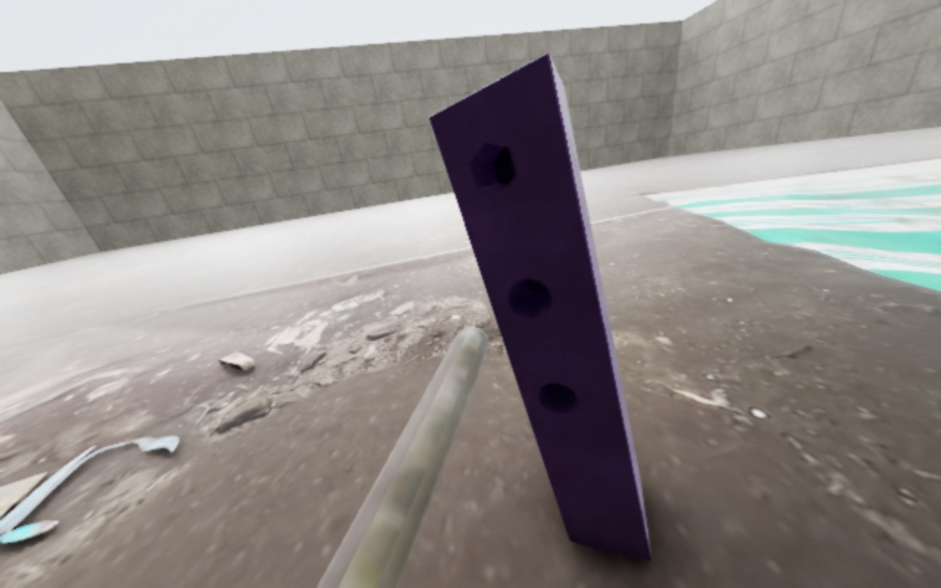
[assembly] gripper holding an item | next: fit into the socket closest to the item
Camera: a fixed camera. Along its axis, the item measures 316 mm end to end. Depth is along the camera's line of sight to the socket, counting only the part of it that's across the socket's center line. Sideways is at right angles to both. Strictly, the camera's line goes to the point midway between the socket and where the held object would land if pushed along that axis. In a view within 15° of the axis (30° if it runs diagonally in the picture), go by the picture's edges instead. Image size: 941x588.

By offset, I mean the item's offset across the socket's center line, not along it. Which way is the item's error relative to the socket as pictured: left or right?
Left
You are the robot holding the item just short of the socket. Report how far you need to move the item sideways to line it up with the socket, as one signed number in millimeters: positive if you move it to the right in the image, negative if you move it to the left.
+7.3 mm
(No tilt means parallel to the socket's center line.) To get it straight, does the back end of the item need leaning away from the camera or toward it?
Toward the camera
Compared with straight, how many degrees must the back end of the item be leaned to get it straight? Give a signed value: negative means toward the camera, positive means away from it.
-3°
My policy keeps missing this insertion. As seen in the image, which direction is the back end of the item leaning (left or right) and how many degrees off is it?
Right, 6 degrees
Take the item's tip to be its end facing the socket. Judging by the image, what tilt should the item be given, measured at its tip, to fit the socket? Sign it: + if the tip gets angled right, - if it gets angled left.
6°
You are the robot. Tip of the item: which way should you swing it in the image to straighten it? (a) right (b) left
a
